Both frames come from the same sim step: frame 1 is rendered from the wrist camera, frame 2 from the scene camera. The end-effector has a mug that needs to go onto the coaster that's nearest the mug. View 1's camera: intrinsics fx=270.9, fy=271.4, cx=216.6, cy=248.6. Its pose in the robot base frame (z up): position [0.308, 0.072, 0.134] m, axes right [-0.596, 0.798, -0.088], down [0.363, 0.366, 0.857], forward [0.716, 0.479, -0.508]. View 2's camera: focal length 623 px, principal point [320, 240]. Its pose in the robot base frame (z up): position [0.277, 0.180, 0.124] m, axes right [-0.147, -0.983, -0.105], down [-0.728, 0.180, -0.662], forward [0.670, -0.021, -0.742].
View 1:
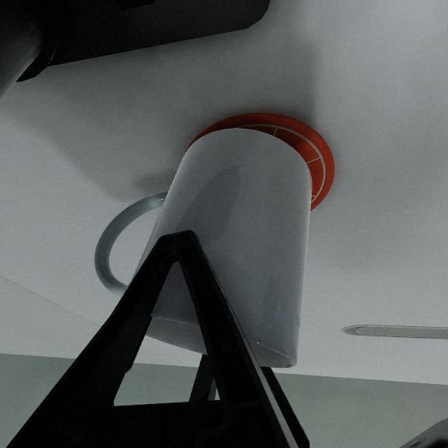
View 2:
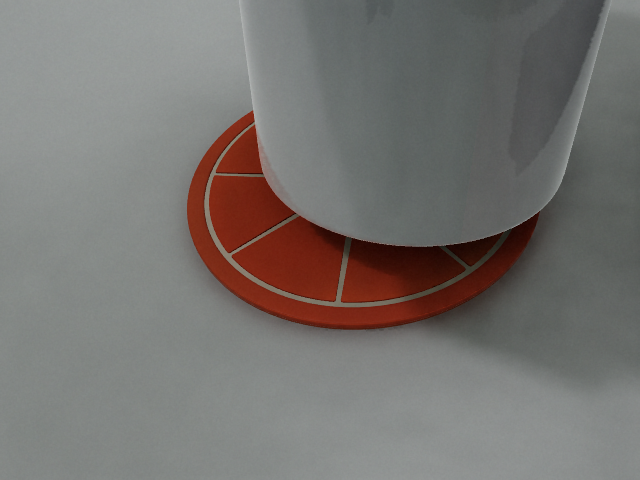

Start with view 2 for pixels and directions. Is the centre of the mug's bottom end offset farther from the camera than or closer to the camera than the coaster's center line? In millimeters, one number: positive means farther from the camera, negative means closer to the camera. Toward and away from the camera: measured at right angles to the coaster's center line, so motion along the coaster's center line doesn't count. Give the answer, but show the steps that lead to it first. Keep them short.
View 2: leading end at [408, 155], coaster at [358, 177]
View 1: leading end at [244, 182], coaster at [254, 185]
Let g be the gap along the axis, d the offset away from view 2's camera, and s the offset to the right in view 2
s ≈ 13.8 mm
In view 2 it looks 4.8 mm out along the axis: 0.74 g + 0.68 d - 0.04 s = 4.8
In view 1 it looks -5.8 mm across the axis (right is positive): -0.8 d - 0.6 s = -5.8
Solving: g = 10.1 mm, d = -3.1 mm
So: -3.1

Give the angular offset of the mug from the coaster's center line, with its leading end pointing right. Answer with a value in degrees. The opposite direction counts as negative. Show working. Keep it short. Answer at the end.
Leading end at [408, 155]
30 mm back along its center line: [414, 47]
If it were straight, that would be at [408, 56]
The difference has a component of 7.9 px right
At about 4.33 px/mm, that's 7.9 / 4.33 = 1.8 mm
Its tail end leans asin(1.8 / 30) = 3° that way, so its leading end points left
So: -3

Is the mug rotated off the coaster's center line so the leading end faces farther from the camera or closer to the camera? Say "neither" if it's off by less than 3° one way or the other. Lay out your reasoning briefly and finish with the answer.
If it were straight, the mug would be seen about 49° from end-on
It's seen about 58° from end-on
Its tail end leans 58 - 49 = 9° farther from the camera, so its leading end points closer to the camera
So: Closer

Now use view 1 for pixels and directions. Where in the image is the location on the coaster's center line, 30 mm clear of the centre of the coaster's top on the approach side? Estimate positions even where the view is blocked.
[253, 221]

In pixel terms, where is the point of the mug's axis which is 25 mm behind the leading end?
[236, 215]

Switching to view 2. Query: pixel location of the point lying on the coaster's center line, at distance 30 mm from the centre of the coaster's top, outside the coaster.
[351, 89]

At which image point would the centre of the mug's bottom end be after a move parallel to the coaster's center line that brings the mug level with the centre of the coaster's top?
[408, 182]

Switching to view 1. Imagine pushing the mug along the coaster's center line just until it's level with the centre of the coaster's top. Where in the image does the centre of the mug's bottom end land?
[245, 170]
